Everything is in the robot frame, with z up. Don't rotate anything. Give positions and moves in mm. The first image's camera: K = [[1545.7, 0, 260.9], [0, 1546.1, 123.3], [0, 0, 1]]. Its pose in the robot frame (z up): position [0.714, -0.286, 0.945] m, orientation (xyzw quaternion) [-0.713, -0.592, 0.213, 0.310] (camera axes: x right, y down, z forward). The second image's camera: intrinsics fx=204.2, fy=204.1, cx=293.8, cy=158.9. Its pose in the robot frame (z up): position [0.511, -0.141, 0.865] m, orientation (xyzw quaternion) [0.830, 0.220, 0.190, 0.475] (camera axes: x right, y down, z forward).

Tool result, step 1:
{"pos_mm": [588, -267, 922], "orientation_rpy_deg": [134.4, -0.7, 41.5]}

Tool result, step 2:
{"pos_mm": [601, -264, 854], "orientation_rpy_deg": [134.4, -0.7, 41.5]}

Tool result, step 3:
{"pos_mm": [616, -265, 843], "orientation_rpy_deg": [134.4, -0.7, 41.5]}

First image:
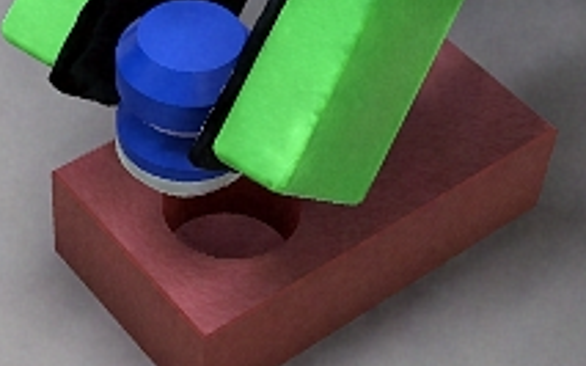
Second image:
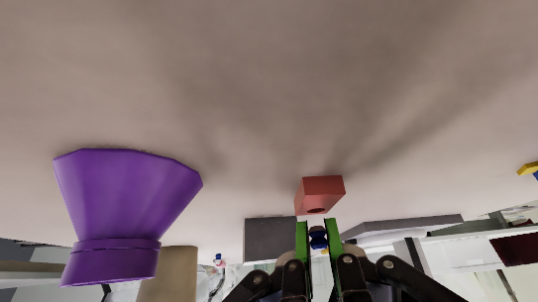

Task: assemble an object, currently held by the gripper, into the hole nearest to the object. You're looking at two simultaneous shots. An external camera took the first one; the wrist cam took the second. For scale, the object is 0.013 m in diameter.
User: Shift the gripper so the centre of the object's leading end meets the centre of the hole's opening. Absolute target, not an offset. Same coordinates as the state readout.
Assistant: [613, -259, 832]

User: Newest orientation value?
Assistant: [134.4, -0.7, 41.5]

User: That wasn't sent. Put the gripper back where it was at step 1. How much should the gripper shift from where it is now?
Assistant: [-28, -2, 79]
